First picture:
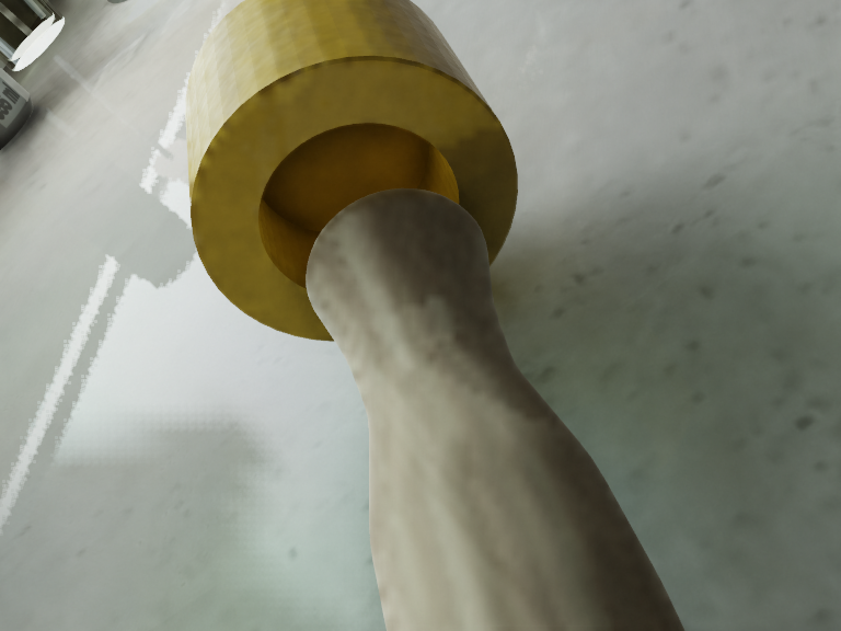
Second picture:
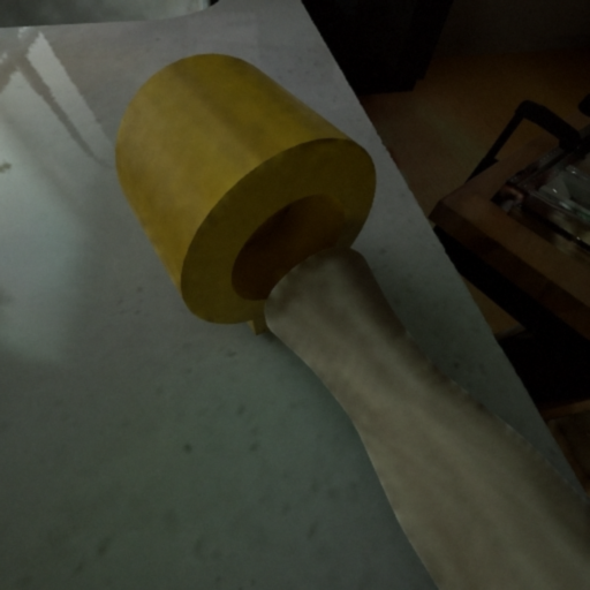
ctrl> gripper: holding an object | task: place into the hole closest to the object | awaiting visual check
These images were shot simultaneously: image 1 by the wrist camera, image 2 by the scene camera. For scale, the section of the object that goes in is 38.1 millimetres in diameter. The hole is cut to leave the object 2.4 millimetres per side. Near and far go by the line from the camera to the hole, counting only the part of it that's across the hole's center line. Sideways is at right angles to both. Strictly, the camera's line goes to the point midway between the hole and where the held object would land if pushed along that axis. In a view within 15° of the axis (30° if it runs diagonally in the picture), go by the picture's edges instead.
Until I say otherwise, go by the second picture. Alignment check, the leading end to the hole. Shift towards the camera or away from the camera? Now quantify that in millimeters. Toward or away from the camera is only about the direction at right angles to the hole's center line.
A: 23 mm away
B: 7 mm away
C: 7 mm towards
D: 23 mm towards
C

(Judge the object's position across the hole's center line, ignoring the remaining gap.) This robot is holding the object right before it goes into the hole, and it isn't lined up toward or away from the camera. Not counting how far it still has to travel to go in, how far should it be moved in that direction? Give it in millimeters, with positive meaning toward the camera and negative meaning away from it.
+7 mm

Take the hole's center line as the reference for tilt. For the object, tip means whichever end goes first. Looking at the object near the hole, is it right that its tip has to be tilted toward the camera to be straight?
No

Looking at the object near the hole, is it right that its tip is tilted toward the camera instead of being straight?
Yes

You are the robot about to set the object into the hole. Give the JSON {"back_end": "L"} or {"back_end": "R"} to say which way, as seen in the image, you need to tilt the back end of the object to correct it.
{"back_end": "R"}

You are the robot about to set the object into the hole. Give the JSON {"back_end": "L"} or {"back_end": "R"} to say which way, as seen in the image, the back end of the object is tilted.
{"back_end": "L"}
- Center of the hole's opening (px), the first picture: (361, 216)
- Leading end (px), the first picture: (391, 253)
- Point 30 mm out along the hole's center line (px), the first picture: (389, 301)
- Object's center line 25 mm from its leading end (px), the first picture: (420, 333)
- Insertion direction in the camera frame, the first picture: [-0.23, -0.62, 0.75]
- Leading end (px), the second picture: (306, 280)
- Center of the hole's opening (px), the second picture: (292, 254)
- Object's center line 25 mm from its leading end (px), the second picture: (353, 341)
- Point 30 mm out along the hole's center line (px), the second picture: (354, 327)
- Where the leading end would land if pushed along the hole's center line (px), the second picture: (294, 266)
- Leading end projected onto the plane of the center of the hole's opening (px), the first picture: (384, 235)
